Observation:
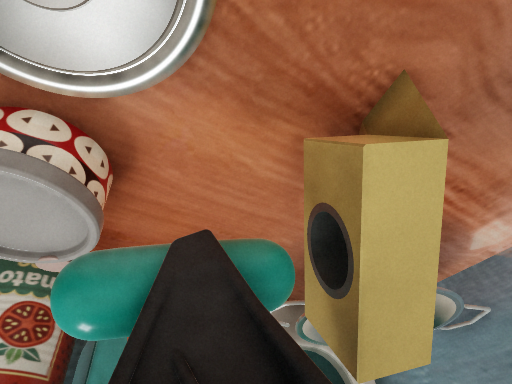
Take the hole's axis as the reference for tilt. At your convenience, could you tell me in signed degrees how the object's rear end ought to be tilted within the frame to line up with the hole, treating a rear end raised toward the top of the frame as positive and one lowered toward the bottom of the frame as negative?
-2°
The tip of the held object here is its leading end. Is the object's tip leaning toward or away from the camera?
It's leaning away from the camera.
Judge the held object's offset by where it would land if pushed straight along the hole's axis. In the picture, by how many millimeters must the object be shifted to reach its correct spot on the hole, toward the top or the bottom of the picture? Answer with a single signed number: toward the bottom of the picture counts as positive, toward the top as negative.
-5.2 mm
